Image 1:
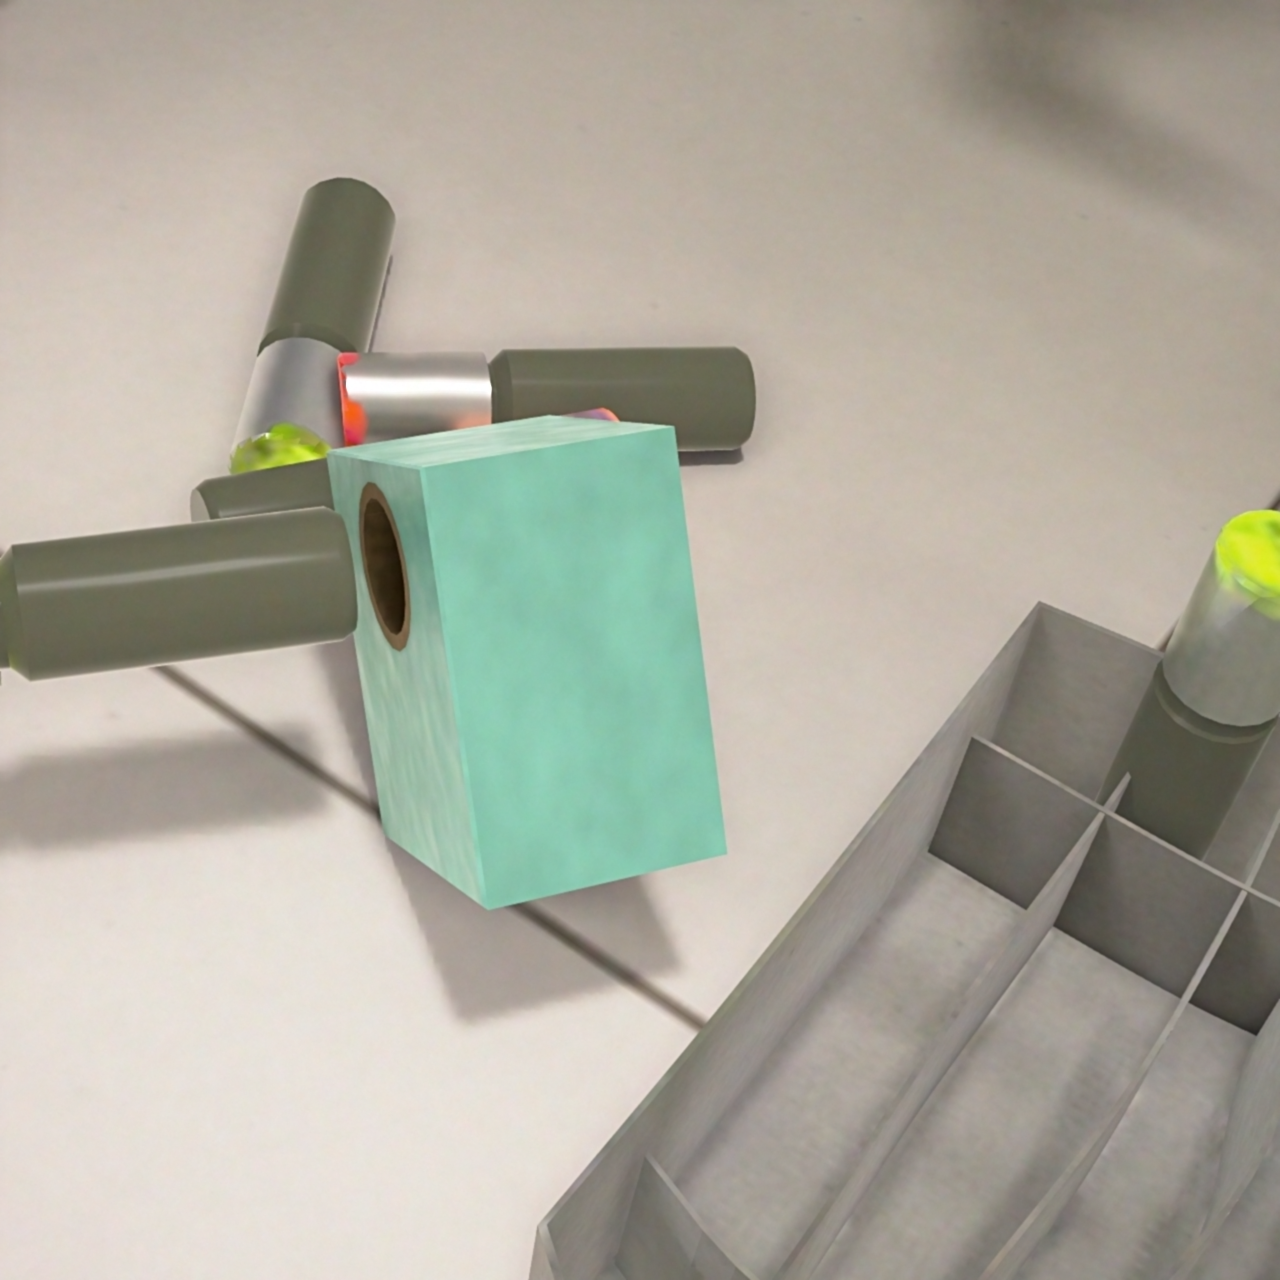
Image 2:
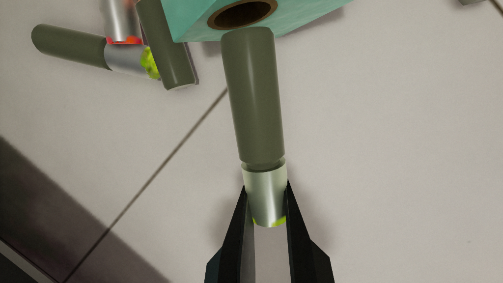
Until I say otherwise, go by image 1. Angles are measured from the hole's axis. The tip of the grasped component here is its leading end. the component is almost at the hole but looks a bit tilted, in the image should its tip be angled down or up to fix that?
its tip should be angled up.
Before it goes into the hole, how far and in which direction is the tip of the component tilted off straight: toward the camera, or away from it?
5.9° toward the camera
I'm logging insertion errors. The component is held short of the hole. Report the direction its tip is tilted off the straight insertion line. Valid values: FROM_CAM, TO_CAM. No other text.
TO_CAM
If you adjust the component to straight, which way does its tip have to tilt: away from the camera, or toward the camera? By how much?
Away from the camera, 5.9 degrees
